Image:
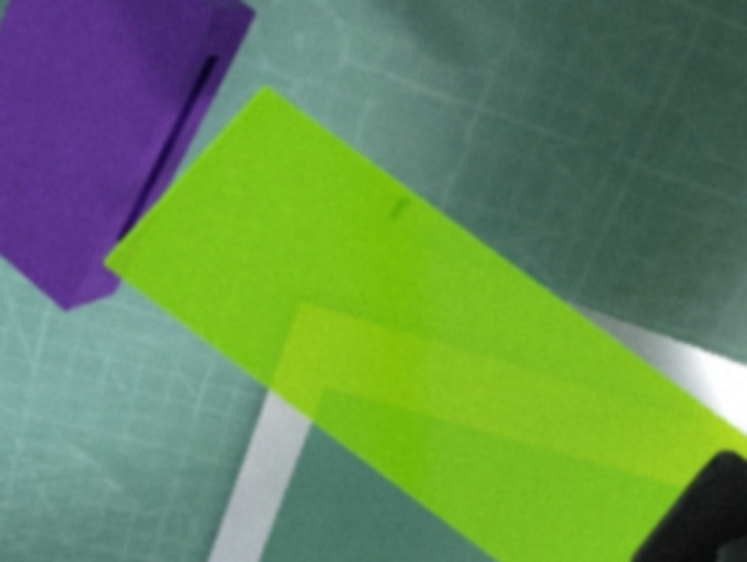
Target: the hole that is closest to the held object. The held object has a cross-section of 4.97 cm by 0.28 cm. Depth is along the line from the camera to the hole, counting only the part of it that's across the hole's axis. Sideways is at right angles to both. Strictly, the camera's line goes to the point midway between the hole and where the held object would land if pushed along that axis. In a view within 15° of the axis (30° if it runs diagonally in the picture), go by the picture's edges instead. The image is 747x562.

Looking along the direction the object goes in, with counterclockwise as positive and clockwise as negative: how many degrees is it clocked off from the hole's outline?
-34.3°

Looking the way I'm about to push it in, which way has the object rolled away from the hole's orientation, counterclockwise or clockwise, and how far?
Clockwise, 34.3°.

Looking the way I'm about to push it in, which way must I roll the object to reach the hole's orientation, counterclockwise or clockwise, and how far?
Counterclockwise, 34.3°.

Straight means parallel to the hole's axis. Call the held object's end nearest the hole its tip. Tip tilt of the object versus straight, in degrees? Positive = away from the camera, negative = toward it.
-3.9°

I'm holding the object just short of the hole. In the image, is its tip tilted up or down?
Down

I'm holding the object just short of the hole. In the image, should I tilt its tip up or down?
Up
